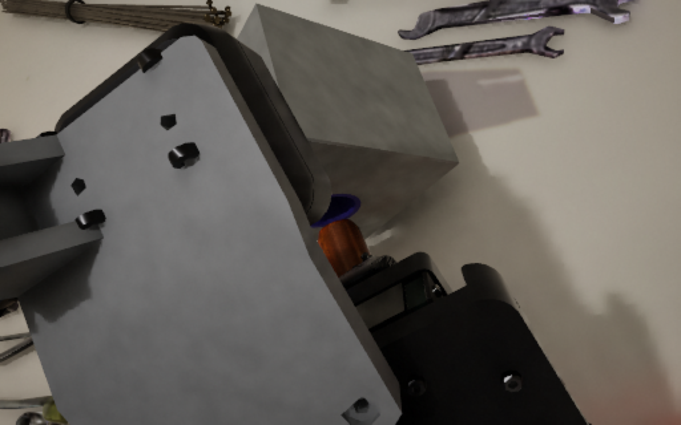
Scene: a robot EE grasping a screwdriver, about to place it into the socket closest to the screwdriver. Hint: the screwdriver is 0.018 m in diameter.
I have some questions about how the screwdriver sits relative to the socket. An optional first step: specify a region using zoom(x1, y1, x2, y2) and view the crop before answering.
zoom(250, 150, 390, 290)
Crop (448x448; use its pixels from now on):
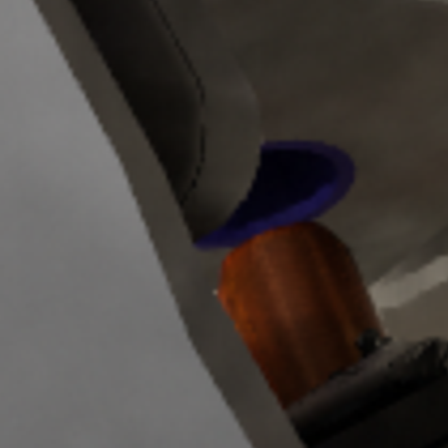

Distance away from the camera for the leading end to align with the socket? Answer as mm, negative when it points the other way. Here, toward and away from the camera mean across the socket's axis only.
-4

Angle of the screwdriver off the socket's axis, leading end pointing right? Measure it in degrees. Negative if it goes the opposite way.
-7

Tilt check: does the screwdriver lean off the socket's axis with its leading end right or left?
Left

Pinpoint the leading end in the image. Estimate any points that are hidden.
(274, 252)

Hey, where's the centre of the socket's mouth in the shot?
(248, 197)

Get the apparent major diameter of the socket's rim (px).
191

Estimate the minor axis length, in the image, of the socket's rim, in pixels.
82

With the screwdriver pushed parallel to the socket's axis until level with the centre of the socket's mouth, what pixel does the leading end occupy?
(261, 209)
